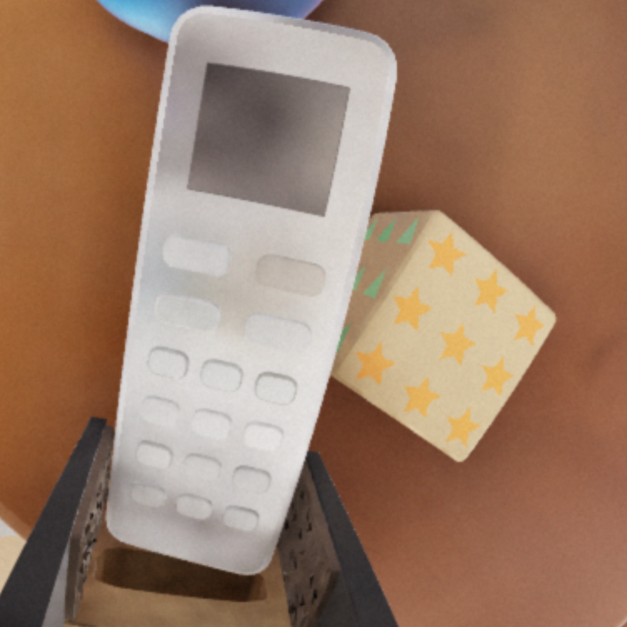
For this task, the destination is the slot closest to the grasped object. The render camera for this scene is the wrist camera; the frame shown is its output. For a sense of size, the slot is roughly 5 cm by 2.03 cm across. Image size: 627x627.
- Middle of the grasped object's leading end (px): [187, 546]
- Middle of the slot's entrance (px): [180, 574]
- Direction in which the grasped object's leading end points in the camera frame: [-0.15, 0.91, 0.39]
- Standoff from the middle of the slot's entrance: 10.4 mm
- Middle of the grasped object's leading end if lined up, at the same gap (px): [185, 546]
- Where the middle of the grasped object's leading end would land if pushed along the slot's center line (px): [181, 574]
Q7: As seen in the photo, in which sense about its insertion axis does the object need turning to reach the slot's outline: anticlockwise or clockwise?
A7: anticlockwise
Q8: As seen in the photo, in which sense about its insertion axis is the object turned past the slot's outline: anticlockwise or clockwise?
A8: clockwise
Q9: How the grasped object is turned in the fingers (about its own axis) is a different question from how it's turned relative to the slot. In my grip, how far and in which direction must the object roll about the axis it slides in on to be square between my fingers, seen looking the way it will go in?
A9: 11° counterclockwise
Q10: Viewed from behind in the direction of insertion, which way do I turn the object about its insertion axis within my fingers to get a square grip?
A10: Anticlockwise
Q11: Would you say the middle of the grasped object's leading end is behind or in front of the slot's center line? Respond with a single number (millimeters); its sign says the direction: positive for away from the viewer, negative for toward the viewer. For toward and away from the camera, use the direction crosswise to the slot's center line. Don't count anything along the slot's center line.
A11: 0.2
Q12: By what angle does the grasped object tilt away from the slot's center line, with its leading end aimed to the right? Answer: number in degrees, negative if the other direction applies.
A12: -2
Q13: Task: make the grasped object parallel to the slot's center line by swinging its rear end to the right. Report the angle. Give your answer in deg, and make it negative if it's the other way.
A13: -2
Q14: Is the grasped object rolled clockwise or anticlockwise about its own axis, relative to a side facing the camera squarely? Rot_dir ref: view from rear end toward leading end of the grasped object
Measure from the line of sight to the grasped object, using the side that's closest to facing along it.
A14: Clockwise
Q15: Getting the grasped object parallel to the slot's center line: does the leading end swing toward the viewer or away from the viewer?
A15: Toward
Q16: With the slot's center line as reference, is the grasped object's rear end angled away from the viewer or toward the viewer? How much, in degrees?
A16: 12° toward
